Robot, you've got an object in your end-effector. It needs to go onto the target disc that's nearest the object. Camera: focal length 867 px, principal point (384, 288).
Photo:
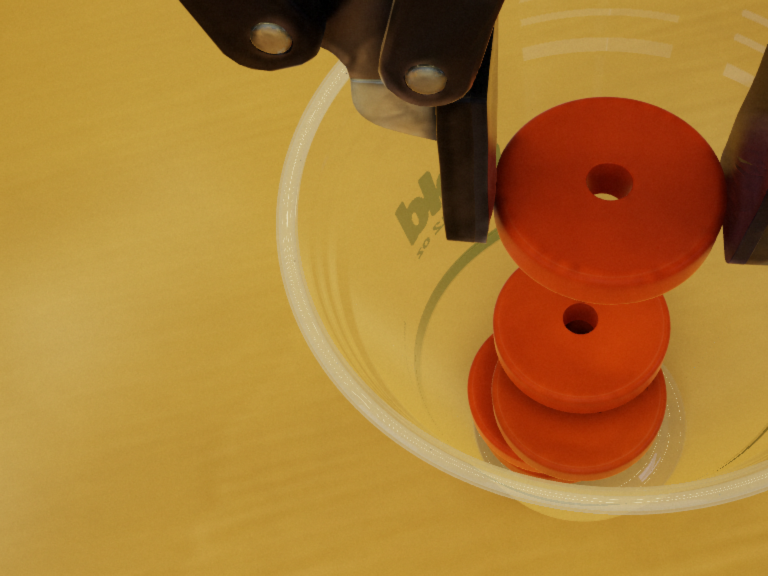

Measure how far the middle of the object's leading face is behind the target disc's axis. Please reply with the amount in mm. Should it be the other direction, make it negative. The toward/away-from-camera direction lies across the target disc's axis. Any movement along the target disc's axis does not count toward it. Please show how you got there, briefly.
Leading end at (602, 211), target disc at (580, 318)
Gap along the axis ≈ 42.0 mm
Pushed straight on, it lands at (590, 313)
Its miss has a component of 6.4 px away from the viewer
Scale that way ≈ 4.18 px/mm
Offset = 6.4 / 4.18 = 1.5 mm
Answer: 1.5

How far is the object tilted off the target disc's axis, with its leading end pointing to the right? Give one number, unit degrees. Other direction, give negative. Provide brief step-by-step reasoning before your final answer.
Leading end at (602, 211)
10 mm back along its center line: (610, 178)
If it were straight, that would be at (606, 179)
The difference has a component of 3.3 px to the right
At about 6.27 px/mm, that's 3.3 / 6.27 = 0.5 mm
Its back end leans asin(0.5 / 10) = 3° that way, so its leading end points to the left
Answer: -3

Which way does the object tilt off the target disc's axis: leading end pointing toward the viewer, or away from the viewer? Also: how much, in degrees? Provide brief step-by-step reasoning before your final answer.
Leading end at (602, 211)
10 mm back along its center line: (610, 178)
If it were straight, that would be at (606, 179)
The difference has a component of 2.0 px away from the viewer
At about 5.12 px/mm, that's 2.0 / 5.12 = 0.4 mm
Its back end leans asin(0.4 / 10) = 2° that way, so its leading end points toward the viewer
Answer: 2° toward
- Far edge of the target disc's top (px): (589, 243)
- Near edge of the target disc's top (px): (571, 400)
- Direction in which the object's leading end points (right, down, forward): [0.10, 0.47, 0.87]
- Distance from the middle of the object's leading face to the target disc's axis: 2.5 mm
